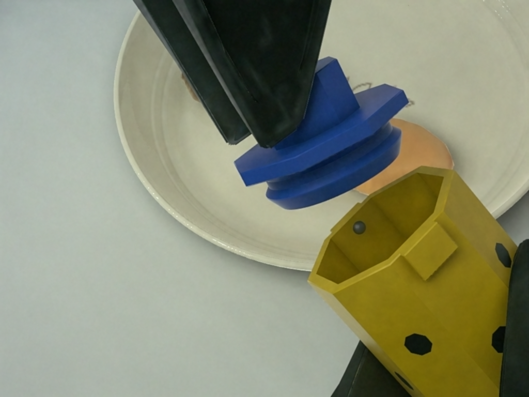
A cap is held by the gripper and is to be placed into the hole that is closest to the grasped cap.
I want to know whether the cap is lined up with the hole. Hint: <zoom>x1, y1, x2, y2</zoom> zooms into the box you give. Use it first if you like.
<zoom>210, 20, 500, 310</zoom>
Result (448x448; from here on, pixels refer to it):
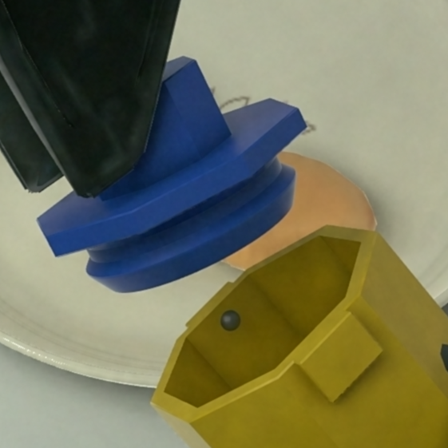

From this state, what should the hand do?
Tilt the cap's back end 14° left and 3° closer to the camera, pivoting on its leading end. Move the cap 1 mm left and 1 mm farther from the camera. Then slide it straight in.
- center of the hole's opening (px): (260, 318)
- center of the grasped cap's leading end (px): (200, 242)
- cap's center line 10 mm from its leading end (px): (175, 190)
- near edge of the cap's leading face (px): (220, 262)
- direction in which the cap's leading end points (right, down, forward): [0.45, 0.87, 0.22]

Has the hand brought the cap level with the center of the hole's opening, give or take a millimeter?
no
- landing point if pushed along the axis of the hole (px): (264, 316)
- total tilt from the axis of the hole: 15°
